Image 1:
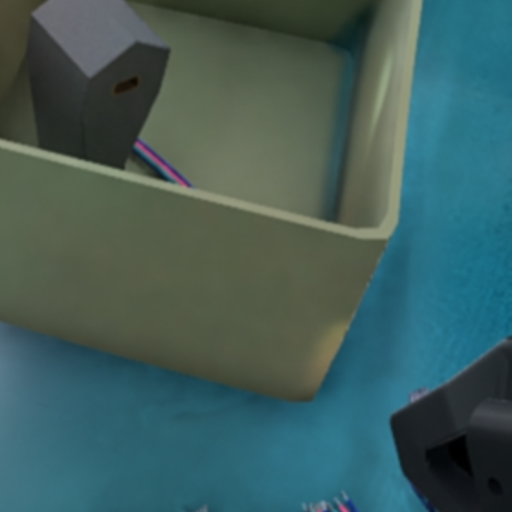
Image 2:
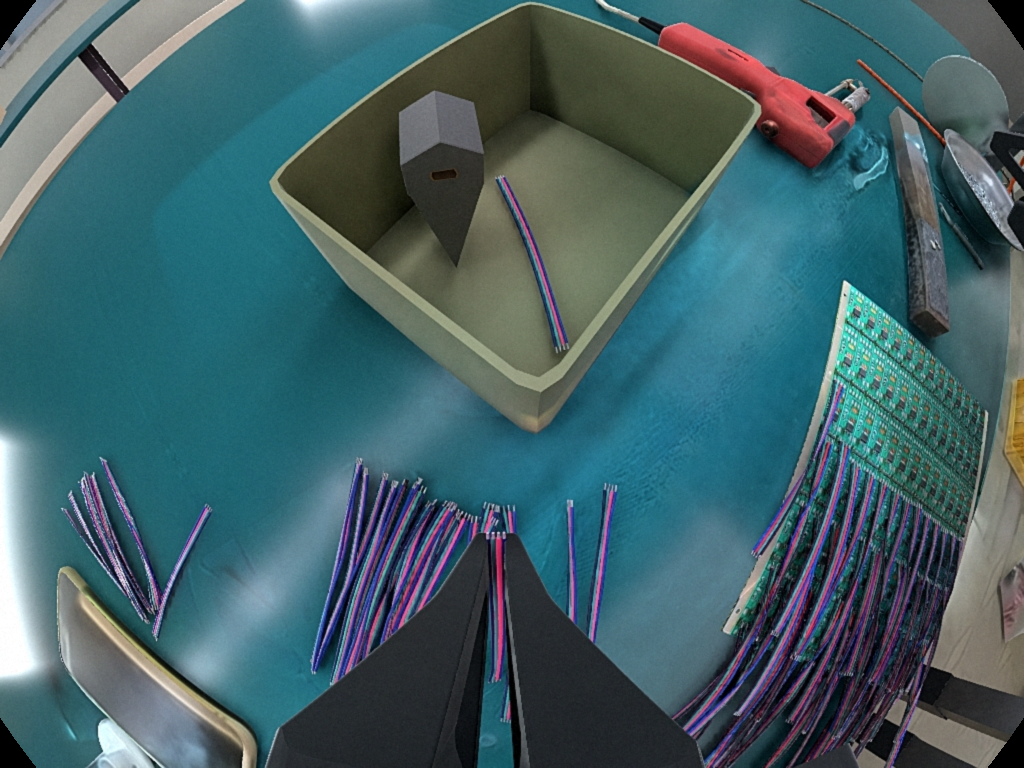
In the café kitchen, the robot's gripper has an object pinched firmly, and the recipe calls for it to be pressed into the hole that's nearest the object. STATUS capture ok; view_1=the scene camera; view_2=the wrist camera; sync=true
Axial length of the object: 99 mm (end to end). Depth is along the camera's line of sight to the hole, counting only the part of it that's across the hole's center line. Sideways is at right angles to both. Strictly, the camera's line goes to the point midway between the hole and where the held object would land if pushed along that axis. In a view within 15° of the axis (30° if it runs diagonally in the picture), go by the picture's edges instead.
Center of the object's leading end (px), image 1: [417, 389]
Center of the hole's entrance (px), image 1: [126, 85]
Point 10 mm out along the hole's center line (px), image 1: [148, 109]
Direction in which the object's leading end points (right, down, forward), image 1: [-0.20, -0.97, -0.12]
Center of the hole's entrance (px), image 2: [444, 174]
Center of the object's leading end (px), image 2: [495, 532]
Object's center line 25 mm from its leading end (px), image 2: [495, 589]
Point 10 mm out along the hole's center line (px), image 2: [446, 196]
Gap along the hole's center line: 109 mm
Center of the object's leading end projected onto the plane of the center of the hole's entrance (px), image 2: [443, 169]
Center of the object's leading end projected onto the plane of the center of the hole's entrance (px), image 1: [127, 77]

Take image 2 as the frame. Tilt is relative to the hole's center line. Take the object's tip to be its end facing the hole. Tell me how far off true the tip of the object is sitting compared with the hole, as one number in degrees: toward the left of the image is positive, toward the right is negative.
-6.8°

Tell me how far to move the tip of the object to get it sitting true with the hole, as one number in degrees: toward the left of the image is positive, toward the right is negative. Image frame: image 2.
6.8°

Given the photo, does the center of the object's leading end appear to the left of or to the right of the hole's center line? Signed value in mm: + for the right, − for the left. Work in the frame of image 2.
0

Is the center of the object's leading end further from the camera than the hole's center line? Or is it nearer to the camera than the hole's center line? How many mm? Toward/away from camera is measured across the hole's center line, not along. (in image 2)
3 mm nearer

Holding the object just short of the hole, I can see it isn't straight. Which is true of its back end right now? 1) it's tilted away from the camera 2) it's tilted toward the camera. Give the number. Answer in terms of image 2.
1

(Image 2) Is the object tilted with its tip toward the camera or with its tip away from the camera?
It's tilted 43.7° with its tip toward the camera.
